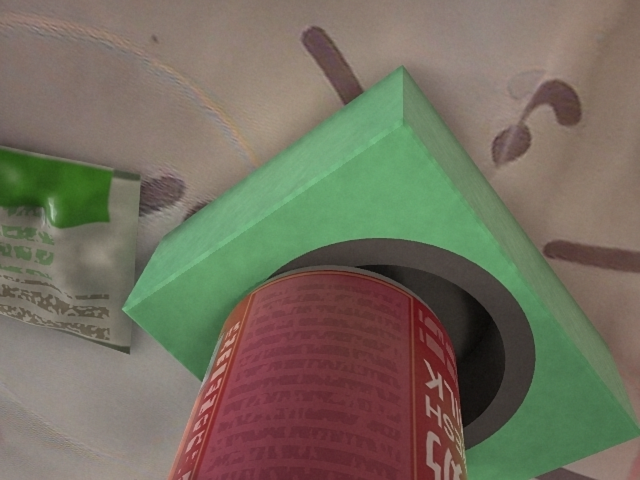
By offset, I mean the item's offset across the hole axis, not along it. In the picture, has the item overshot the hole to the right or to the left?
It has overshot to the left.
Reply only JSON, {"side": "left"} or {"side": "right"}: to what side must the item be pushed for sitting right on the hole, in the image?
{"side": "right"}
